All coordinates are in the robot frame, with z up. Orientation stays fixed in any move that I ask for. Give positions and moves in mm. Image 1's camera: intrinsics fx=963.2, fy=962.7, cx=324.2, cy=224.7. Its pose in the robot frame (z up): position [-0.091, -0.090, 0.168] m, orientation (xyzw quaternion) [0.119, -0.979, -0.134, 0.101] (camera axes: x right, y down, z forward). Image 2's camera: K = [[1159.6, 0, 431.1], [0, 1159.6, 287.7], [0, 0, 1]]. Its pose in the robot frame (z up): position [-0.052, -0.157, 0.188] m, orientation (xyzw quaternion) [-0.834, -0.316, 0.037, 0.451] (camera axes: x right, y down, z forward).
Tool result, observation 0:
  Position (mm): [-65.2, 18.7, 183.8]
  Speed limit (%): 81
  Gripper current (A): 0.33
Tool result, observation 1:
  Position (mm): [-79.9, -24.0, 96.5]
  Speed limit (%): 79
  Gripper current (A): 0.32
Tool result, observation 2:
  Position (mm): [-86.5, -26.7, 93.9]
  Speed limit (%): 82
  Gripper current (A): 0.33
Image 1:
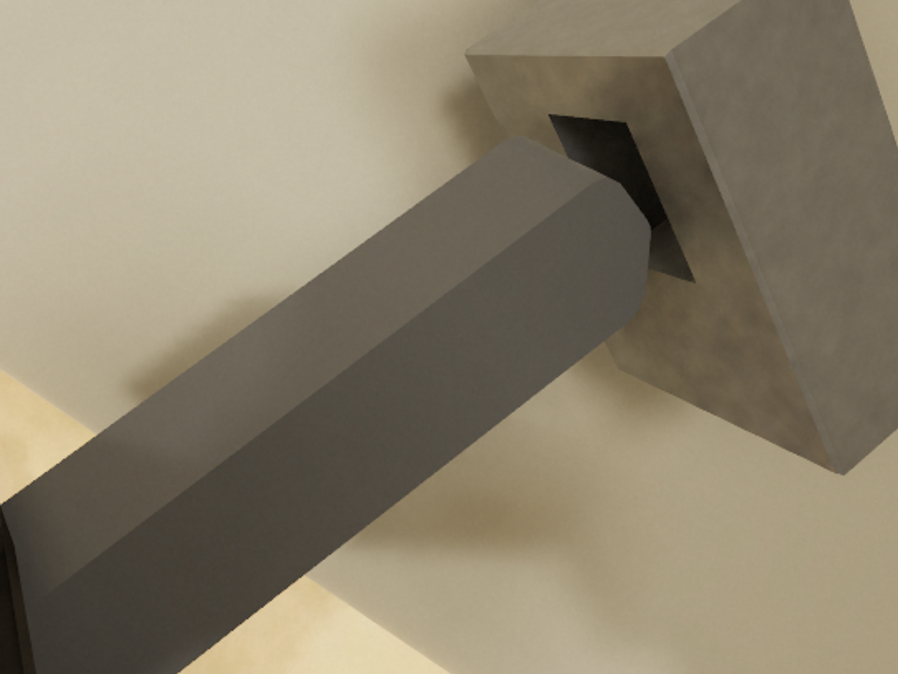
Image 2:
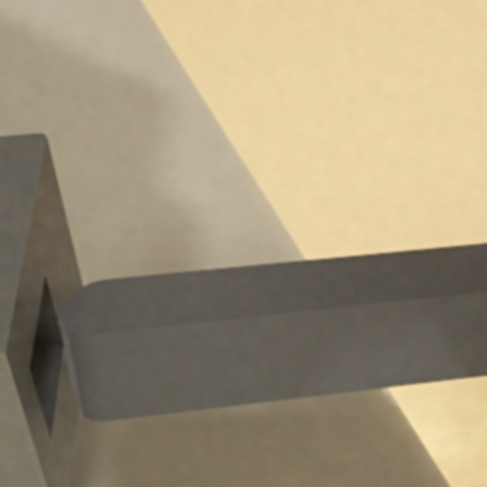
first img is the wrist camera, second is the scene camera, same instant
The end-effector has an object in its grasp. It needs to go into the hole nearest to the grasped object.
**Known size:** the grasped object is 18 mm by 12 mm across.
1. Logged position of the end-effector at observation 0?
[-65.2, 18.7, 183.8]
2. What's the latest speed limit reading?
82%
